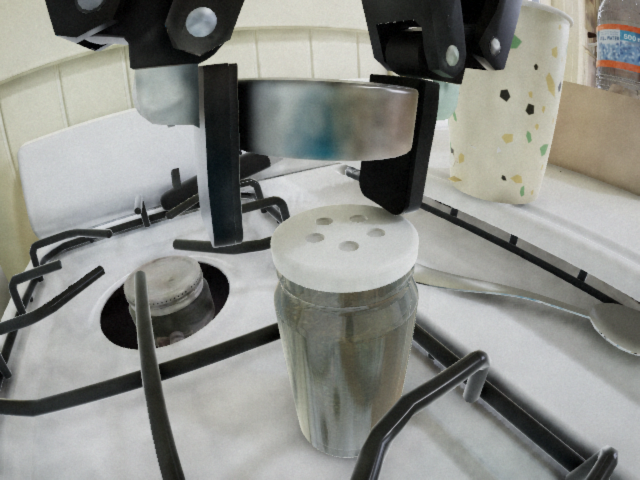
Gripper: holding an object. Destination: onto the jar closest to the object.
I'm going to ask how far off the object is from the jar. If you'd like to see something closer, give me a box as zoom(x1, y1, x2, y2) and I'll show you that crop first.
zoom(230, 30, 530, 330)
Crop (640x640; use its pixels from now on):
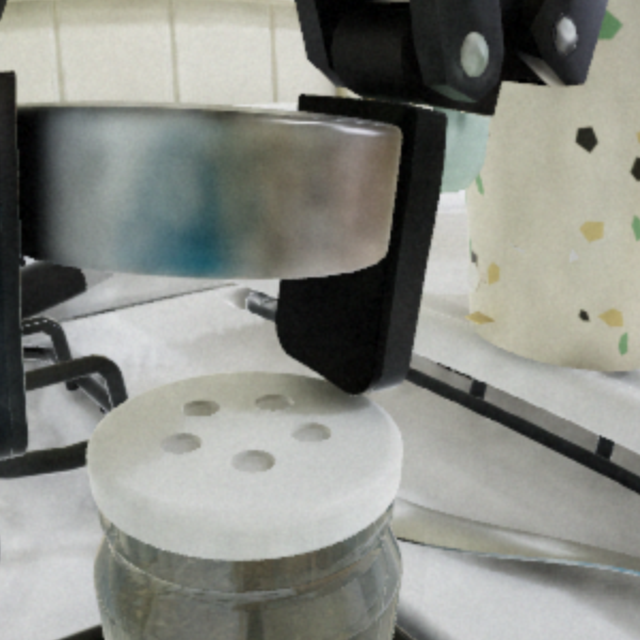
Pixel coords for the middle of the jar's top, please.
[243, 427]
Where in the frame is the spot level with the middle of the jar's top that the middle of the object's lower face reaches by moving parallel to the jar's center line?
[201, 428]
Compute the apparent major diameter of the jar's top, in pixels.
314
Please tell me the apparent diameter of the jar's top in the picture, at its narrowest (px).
147
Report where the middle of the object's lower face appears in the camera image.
[189, 230]
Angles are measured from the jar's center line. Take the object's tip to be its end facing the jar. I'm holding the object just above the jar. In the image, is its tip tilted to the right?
No
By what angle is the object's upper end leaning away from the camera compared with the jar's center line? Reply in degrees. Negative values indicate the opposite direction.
-1
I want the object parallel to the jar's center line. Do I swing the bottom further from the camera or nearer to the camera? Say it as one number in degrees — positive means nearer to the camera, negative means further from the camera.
1
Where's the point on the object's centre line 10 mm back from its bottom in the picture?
[193, 141]
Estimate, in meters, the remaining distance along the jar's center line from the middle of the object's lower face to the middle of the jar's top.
0.0246 m
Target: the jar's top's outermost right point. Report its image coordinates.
[399, 421]
